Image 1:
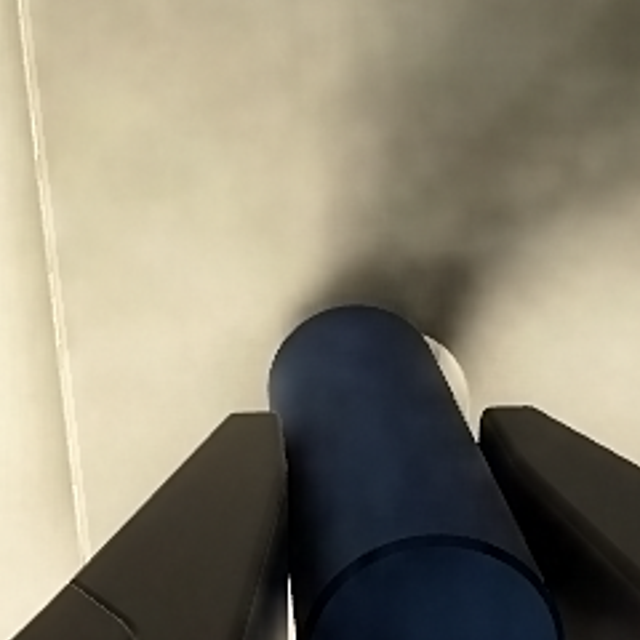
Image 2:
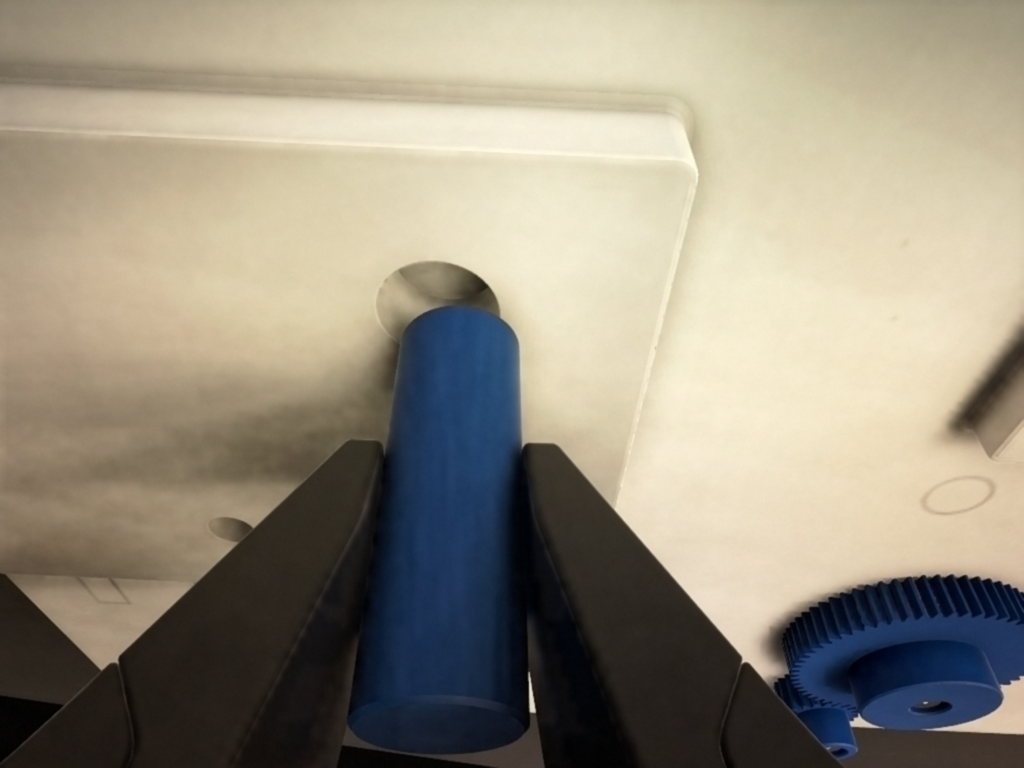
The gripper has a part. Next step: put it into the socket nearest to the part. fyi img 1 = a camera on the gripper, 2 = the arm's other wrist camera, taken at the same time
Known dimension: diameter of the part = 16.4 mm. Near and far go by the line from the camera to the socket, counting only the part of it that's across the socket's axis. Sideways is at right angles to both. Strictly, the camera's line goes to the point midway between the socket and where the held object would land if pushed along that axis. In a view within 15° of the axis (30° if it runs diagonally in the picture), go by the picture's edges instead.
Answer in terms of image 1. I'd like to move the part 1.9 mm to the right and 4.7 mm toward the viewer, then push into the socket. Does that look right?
No. That move goes the wrong way. Tilt the part's rear end 3° away from the viewer, pivoting on its leading end. Move the part 1.9 mm to the right and 4.7 mm away from the viewer. Then push it straight in.
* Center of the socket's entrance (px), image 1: [383, 408]
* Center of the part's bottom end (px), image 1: [353, 385]
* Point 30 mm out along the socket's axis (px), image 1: [447, 557]
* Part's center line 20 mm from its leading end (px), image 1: [377, 469]
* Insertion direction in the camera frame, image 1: [-0.07, -0.31, 0.95]
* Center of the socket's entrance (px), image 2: [437, 312]
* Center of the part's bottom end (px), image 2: [460, 347]
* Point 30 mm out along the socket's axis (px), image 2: [407, 493]
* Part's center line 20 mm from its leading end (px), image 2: [453, 466]
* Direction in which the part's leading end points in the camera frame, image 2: [-0.01, -0.74, 0.67]
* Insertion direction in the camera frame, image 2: [0.03, -0.71, 0.70]
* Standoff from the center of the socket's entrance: 2.7 mm
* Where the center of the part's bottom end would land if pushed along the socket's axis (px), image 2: [461, 334]
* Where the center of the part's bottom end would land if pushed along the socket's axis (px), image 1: [348, 375]
